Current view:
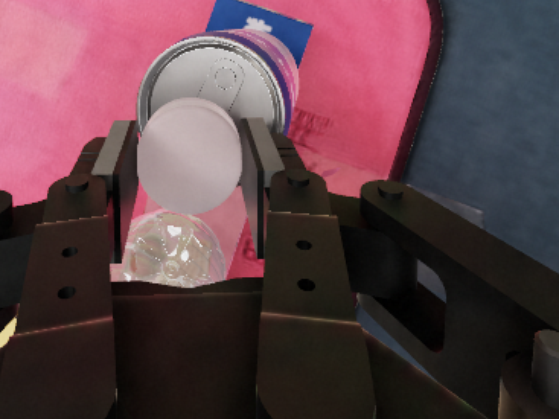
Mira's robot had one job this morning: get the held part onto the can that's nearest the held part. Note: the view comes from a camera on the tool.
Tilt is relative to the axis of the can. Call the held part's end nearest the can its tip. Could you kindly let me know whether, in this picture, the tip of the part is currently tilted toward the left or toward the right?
The tip is tilted toward the left.
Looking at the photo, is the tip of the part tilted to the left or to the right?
To the left.
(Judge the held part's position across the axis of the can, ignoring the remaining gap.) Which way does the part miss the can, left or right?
left
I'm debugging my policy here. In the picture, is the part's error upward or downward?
Downward
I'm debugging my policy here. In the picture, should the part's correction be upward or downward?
Upward
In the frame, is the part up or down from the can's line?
It's down from the line in the frame.
